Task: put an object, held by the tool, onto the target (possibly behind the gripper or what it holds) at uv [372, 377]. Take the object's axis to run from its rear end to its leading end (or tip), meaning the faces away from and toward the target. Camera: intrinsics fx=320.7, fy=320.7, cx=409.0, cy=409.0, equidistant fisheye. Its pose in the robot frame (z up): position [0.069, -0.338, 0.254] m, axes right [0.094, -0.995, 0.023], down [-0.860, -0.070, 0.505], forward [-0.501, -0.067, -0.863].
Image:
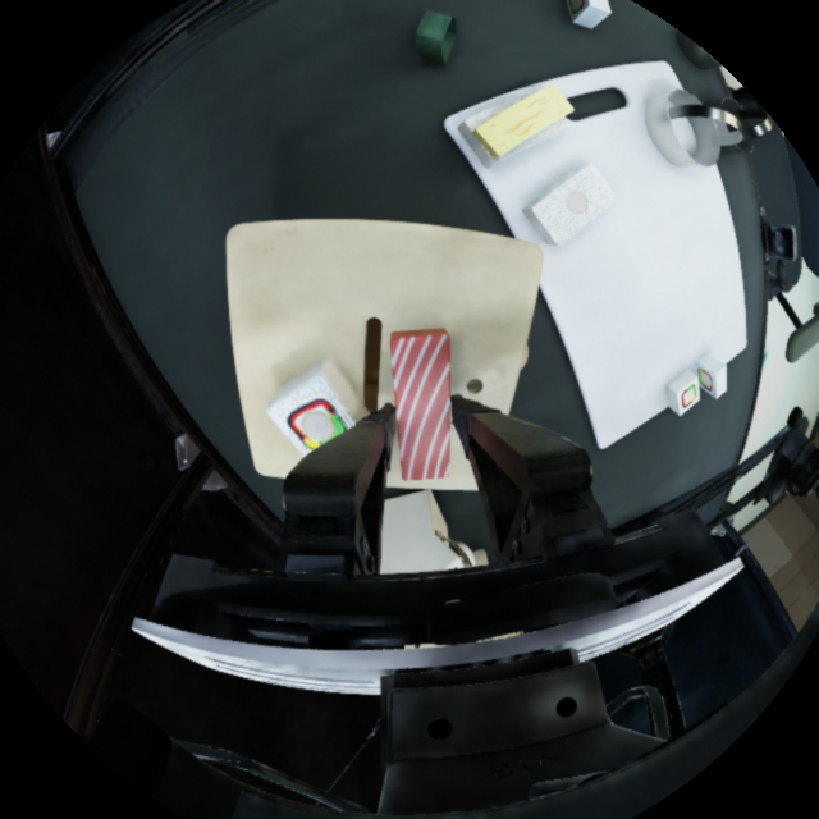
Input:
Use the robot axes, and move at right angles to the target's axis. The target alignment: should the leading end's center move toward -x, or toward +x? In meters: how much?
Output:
+x, 0.0078 m
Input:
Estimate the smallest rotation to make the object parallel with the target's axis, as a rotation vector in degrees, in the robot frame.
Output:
[0, -1, 0]
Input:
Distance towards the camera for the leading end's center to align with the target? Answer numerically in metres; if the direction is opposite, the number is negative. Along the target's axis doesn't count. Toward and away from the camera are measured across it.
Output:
0.0090
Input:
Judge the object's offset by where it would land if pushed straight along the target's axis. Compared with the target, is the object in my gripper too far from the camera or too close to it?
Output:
It's too far from the camera.
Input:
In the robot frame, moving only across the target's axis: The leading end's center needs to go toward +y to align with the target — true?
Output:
Yes
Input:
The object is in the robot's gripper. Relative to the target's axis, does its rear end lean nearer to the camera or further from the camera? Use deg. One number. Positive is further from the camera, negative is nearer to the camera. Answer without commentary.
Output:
-1.4
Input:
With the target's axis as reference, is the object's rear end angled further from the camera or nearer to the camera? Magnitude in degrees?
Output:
Nearer, 1.4°
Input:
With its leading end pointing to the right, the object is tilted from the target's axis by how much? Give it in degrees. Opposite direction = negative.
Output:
-0.5
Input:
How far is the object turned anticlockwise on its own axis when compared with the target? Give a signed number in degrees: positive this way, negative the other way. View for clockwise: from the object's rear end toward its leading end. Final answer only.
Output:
8.7
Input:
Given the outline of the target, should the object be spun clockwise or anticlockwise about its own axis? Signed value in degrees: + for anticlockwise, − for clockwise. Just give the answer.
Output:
-8.7
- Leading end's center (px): [421, 405]
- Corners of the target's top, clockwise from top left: [224, 224], [548, 245], [485, 492], [255, 475]
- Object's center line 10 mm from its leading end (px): [423, 415]
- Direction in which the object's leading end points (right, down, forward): [-0.03, -0.48, 0.87]
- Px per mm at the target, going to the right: 2.0
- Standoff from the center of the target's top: 0.0113 m
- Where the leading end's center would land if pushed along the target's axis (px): [420, 394]
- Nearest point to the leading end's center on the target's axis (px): [370, 387]
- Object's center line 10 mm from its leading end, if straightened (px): [423, 416]
